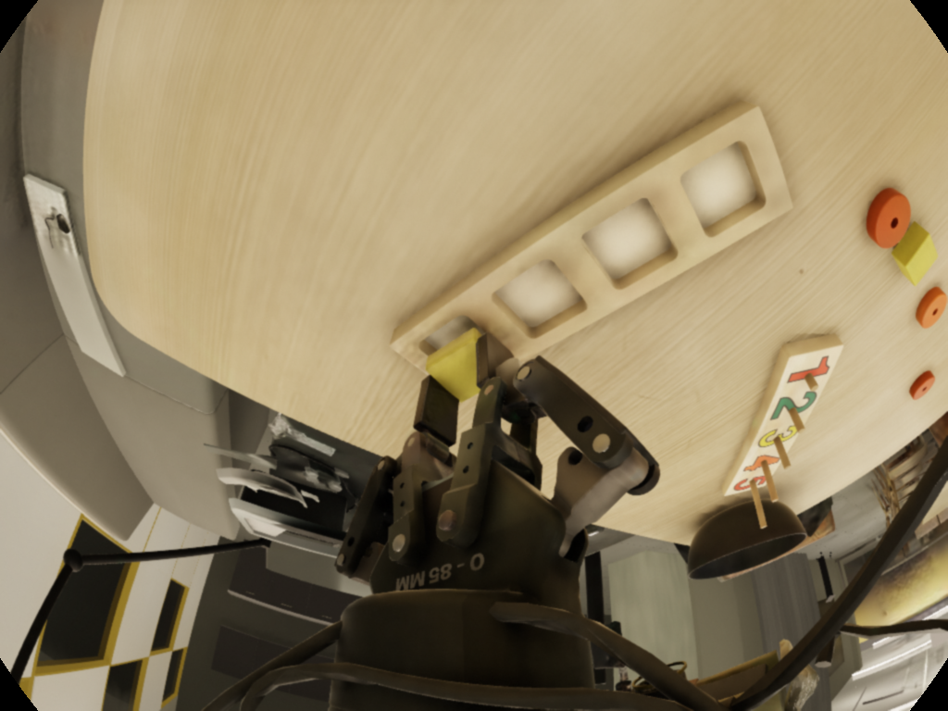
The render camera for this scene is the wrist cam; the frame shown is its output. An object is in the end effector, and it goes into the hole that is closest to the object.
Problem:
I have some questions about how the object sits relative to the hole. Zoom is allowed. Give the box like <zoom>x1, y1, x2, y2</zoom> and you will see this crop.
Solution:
<zoom>370, 280, 540, 450</zoom>
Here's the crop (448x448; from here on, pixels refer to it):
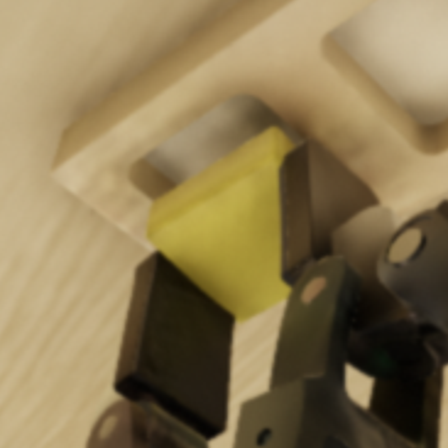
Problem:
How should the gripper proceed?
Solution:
Swing the object's back end 8° away from the camera, pivoting on its leading end. Twist it 4° counterclockwise, as seen from its back end. Move the object 3.7 mm left. Then guide it straight in.
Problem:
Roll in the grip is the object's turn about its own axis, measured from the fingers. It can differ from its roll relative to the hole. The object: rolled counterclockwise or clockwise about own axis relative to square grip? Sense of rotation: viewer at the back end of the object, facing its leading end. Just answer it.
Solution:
Clockwise
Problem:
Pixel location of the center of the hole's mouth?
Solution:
(242, 185)
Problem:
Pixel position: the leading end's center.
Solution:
(257, 211)
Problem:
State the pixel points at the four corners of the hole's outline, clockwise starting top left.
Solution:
(117, 173), (246, 86), (367, 196), (238, 267)
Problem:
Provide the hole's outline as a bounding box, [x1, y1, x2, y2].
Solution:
[117, 86, 367, 267]
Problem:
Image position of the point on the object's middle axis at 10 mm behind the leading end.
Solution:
(255, 243)
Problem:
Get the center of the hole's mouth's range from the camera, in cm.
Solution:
20.6 cm
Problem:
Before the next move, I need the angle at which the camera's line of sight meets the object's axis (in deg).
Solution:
38°
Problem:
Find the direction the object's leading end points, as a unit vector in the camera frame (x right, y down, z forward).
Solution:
[0.02, -0.60, 0.80]
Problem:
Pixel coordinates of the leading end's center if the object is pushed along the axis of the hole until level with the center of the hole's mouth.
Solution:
(259, 191)
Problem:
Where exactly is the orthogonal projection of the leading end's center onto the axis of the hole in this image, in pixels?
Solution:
(239, 205)
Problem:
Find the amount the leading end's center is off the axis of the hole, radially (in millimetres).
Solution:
3.9 mm
